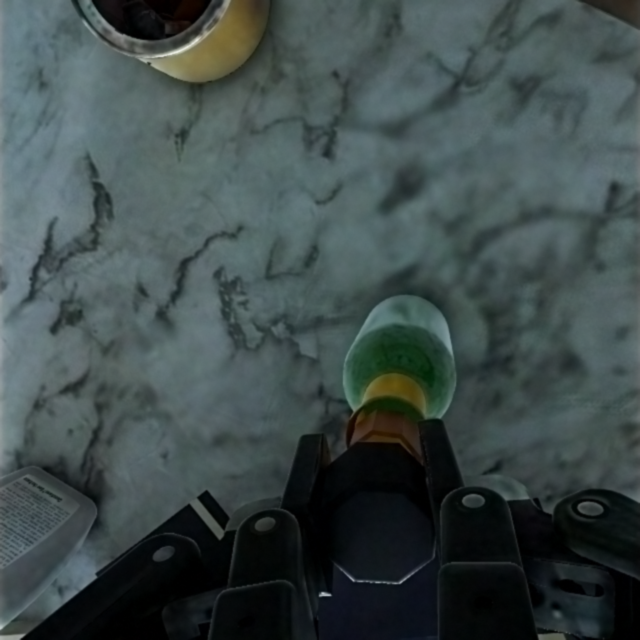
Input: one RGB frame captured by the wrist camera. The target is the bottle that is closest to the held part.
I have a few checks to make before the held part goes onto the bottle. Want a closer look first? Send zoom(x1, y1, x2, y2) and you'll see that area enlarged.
zoom(300, 390, 480, 570)
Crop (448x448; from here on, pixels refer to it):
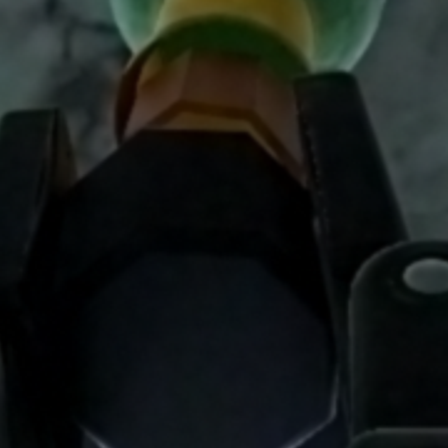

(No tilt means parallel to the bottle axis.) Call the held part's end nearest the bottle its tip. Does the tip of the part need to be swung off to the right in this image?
Yes.

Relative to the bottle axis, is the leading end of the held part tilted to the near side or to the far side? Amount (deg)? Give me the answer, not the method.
Near side, 3°

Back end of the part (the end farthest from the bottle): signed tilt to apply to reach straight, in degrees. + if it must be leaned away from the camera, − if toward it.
-3°

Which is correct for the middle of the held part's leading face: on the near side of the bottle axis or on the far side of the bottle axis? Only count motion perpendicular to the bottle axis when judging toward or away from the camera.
Near side

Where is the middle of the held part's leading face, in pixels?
(190, 234)

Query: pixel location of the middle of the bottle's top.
(207, 188)

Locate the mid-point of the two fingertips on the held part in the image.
(184, 170)

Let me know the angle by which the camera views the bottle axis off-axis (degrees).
25°

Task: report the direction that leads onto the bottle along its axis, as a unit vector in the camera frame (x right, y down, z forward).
[0.18, -0.18, 0.97]

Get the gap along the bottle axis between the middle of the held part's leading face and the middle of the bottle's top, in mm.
18 mm

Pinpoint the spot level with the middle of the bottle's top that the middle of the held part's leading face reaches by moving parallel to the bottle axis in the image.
(203, 162)

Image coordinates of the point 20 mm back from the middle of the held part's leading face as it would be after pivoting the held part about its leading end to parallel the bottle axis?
(170, 339)
